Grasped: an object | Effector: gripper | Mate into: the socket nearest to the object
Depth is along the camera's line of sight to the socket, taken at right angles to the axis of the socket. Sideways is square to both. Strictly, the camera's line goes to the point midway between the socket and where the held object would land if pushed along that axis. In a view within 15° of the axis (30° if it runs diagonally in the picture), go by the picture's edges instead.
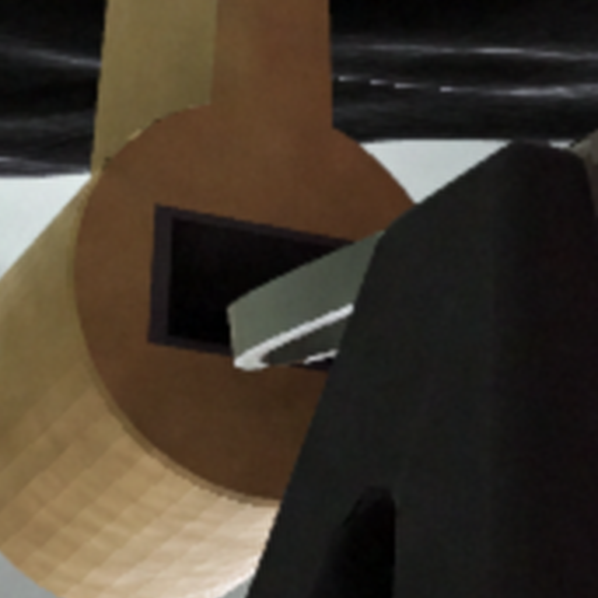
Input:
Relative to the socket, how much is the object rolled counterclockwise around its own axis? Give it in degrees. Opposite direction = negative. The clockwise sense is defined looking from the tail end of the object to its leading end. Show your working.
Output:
Across its leading end, its midline runs from [264, 315] to [270, 366]
Matched to the socket, that would run from [269, 315] to [264, 366]
So it's rolled about 13° counterclockwise
Answer: +13
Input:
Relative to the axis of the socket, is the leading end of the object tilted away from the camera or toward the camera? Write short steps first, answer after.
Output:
If it were straight, the object would be seen about 32° from end-on
It's seen about 24° from end-on
Its tail end leans 32 - 24 = 8° toward the camera, so its leading end points away from the camera
Answer: away
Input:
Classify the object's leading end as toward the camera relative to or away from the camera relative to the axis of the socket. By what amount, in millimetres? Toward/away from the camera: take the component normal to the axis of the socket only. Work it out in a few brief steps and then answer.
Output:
Leading end at [267, 341], socket at [270, 293]
Gap along the axis ≈ 5.8 mm
Pushed straight in, it lands at [227, 376]
Its miss has a component of 86.2 px toward the camera
Scale that way ≈ 14.69 px/mm
Offset = 86.2 / 14.69 = 5.9 mm
Answer: toward, 5.9 mm
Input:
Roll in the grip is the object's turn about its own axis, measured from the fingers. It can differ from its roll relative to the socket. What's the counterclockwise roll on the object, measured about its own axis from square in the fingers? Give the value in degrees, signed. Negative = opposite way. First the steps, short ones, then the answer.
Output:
Across its leading end, its midline runs from [264, 315] to [270, 366]
Square in the fingers, that would run from [270, 316] to [264, 366]
So it's rolled about 14° counterclockwise
Answer: +14
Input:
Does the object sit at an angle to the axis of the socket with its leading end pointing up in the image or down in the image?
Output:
up
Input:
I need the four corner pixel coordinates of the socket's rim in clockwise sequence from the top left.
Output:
[172, 217], [367, 253], [368, 368], [166, 335]
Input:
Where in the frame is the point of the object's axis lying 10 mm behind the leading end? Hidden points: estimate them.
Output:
[336, 307]
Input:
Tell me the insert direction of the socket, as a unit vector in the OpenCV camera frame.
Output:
[-0.47, 0.54, 0.70]
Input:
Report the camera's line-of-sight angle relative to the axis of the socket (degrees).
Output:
32 degrees
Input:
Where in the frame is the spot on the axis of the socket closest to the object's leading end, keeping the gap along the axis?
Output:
[310, 257]
